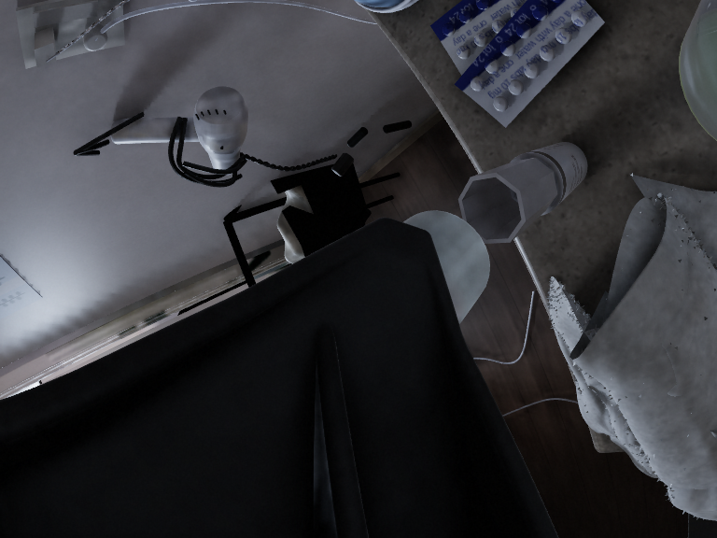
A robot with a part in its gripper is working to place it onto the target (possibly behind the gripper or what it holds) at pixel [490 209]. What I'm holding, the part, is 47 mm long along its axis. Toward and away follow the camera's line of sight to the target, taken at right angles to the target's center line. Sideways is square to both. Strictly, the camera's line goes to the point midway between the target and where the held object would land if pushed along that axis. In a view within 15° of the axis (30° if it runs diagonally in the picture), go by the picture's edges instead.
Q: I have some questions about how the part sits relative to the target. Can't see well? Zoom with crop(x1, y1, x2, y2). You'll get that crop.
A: crop(330, 130, 570, 370)
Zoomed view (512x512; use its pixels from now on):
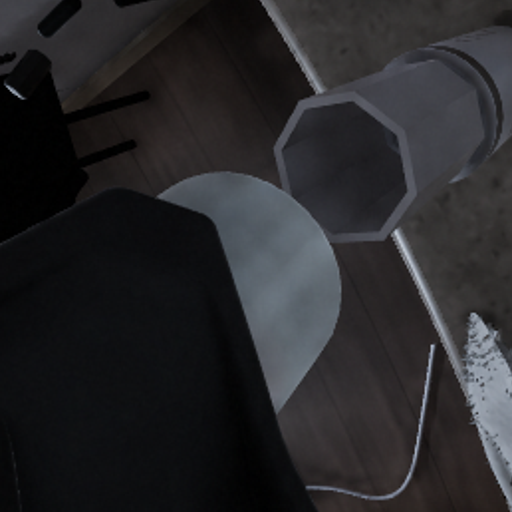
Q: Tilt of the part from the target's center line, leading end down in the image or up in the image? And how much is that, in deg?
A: up, 6.5 degrees
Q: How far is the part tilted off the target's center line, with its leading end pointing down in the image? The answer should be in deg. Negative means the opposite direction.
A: -6.5
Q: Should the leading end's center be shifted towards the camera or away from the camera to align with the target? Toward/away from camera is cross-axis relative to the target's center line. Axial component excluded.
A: towards
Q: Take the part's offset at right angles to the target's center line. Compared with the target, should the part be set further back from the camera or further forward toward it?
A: Further forward
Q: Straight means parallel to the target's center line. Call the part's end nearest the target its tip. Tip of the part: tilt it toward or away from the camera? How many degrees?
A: Toward, 2.6°
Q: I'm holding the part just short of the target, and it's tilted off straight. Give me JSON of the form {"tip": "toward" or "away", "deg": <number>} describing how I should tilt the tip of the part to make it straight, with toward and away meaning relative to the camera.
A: {"tip": "toward", "deg": 2.6}
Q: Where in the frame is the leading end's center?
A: [243, 271]
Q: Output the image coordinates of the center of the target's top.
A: [342, 169]
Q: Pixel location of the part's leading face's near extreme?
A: [323, 222]
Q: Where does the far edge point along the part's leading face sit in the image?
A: [175, 312]
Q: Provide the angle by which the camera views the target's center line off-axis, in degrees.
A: 28.3 degrees
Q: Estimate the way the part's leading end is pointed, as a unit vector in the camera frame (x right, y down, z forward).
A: [0.61, -0.44, 0.66]
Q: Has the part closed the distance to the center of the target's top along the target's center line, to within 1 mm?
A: no
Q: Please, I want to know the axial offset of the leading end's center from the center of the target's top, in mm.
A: 22.6 mm
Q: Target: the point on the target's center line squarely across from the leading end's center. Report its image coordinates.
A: [271, 211]
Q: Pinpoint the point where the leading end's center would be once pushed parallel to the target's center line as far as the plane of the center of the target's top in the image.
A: [316, 222]
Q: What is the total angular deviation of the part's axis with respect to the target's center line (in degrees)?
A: 7.0 degrees
